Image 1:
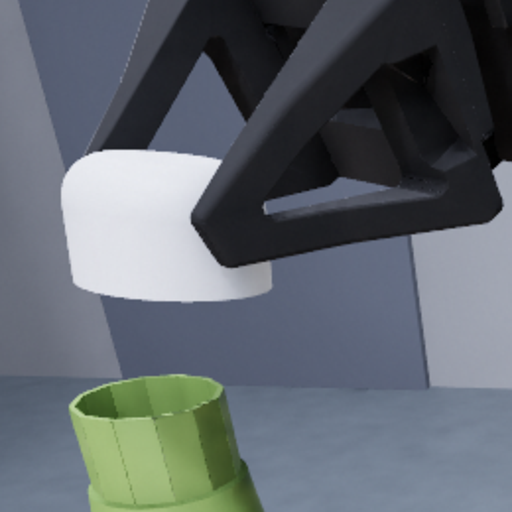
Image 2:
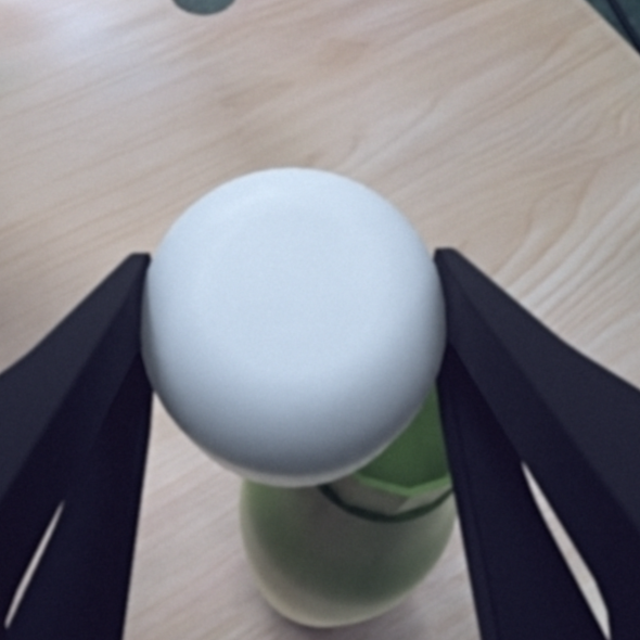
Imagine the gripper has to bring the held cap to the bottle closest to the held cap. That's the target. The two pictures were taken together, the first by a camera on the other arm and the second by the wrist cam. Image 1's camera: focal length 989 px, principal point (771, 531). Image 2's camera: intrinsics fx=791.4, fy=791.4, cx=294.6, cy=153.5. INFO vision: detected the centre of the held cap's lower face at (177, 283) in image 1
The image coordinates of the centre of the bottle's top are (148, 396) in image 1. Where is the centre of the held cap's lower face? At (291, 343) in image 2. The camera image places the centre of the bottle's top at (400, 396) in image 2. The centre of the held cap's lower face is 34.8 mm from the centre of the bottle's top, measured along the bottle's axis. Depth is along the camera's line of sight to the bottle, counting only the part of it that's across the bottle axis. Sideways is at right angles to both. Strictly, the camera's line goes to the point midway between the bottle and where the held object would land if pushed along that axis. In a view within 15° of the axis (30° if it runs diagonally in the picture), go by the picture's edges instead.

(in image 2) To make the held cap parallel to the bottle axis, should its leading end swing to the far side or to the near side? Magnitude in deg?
near side, 6°

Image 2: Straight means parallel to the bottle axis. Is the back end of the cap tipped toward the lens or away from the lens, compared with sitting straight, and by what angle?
Toward the lens, 6°

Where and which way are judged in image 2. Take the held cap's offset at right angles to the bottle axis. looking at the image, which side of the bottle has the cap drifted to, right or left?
left

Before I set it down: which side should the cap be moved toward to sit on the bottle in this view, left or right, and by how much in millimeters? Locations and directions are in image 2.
Right, 21.5 millimeters

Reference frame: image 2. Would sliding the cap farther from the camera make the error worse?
No
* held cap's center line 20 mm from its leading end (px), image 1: (167, 201)
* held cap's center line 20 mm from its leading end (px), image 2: (294, 311)
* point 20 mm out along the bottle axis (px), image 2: (419, 366)
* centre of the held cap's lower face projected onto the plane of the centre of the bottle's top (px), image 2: (283, 400)
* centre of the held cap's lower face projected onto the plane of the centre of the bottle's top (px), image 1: (207, 412)
